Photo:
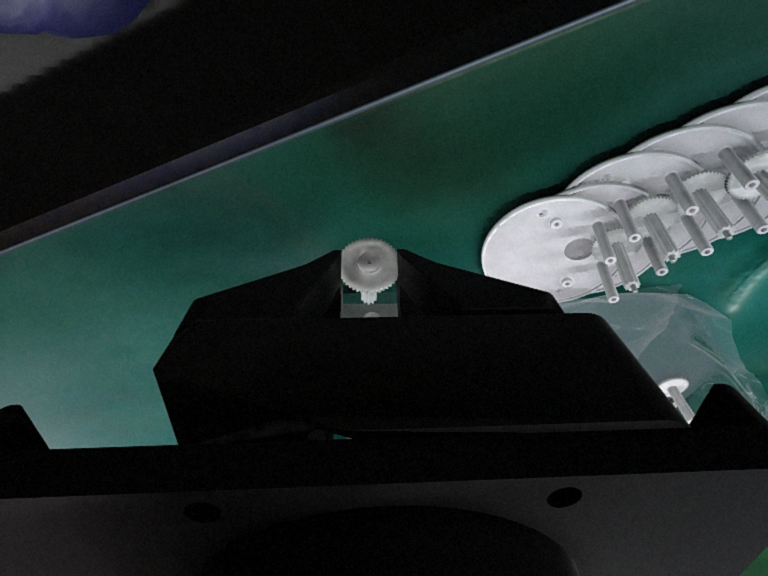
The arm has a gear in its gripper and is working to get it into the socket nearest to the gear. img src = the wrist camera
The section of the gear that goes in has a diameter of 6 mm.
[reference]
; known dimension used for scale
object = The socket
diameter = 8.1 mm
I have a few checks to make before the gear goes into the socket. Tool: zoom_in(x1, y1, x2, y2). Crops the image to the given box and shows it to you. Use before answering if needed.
zoom_in(330, 260, 430, 360)
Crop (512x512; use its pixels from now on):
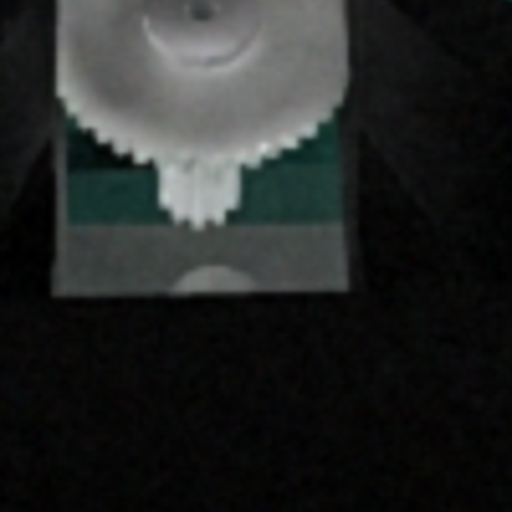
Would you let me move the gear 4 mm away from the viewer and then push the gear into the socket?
No. That move goes the wrong way. Swing the gear's back end 5° to the left, pivoting on its leading end. Move the gear 4 mm toward the viewer. Then slide it straight in.
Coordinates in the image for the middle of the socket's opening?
(214, 312)
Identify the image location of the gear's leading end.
(199, 193)
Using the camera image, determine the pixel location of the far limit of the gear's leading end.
(192, 158)
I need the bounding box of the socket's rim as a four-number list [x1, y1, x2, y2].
[164, 265, 264, 359]
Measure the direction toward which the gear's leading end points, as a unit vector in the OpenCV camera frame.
[-0.04, 0.46, 0.89]
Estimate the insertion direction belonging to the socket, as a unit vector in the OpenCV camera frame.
[0.05, 0.45, 0.89]
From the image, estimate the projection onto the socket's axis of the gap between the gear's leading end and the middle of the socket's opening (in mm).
14 mm
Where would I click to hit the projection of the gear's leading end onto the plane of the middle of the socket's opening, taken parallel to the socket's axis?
(213, 270)
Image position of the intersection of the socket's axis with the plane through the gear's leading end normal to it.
(200, 237)
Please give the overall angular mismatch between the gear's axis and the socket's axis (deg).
5°
